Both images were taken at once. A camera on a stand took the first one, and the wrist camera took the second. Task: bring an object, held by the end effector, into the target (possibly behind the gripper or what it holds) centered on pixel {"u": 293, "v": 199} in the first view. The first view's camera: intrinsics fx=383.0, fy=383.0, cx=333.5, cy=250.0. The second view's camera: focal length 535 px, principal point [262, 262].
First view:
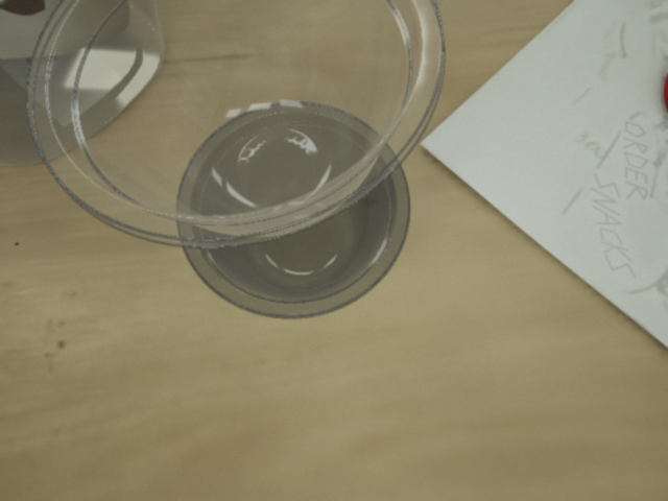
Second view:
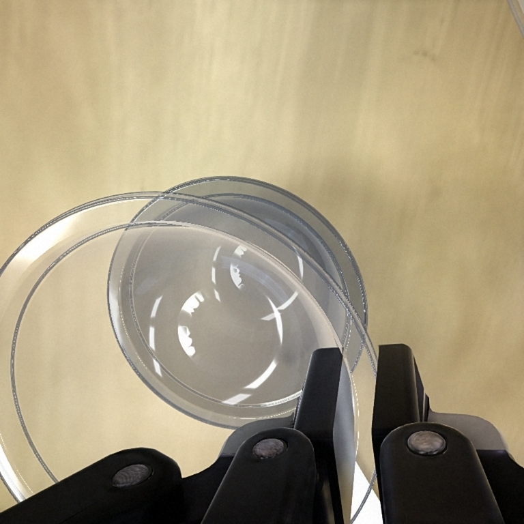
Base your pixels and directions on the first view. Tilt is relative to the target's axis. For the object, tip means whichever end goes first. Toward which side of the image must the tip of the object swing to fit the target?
Left
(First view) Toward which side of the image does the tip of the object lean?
Right
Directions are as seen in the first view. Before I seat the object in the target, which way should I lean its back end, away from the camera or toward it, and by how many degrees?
Toward the camera, by 2 degrees.
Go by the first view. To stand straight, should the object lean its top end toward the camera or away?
toward
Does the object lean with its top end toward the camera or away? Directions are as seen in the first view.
away
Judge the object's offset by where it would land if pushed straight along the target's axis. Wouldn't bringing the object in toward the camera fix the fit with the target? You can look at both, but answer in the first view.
Yes
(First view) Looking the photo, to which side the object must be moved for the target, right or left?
Right
